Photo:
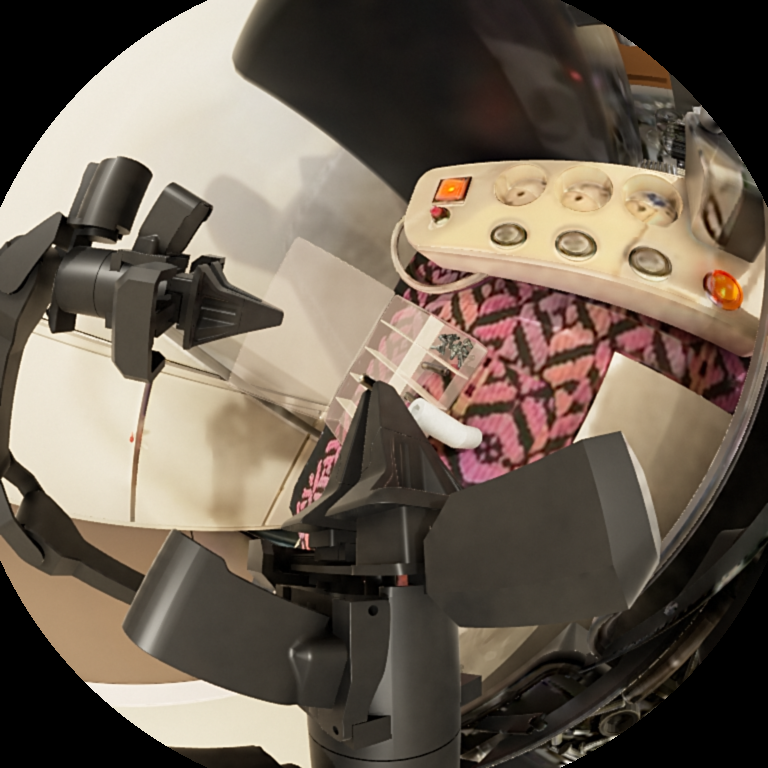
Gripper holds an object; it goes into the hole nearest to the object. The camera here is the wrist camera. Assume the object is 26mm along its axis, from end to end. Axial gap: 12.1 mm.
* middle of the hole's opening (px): (415, 410)
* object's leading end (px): (401, 402)
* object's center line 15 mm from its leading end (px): (378, 388)
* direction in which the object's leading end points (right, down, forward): [0.78, 0.50, 0.38]
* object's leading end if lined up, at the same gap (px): (398, 400)
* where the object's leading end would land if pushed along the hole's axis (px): (417, 412)
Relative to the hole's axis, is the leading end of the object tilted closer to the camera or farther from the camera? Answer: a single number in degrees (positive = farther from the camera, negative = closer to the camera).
-1
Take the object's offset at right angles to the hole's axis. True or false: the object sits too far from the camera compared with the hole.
False
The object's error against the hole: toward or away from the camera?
Toward
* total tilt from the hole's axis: 1 degree
